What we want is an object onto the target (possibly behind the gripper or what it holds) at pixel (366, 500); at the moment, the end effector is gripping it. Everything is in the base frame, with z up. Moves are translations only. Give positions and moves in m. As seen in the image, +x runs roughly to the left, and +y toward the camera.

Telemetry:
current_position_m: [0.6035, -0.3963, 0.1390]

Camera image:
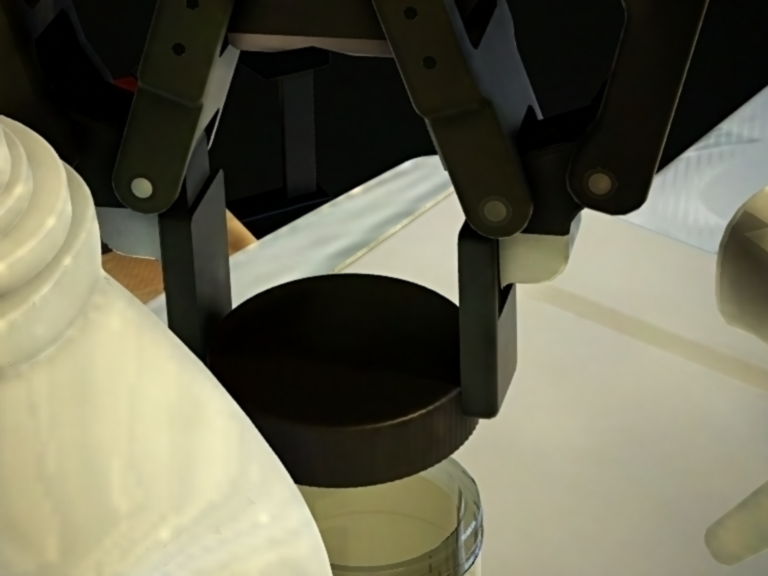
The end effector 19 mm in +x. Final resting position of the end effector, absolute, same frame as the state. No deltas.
[0.6225, -0.3963, 0.1390]
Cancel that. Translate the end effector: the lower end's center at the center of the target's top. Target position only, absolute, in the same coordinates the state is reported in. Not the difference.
[0.5986, -0.4062, 0.1081]
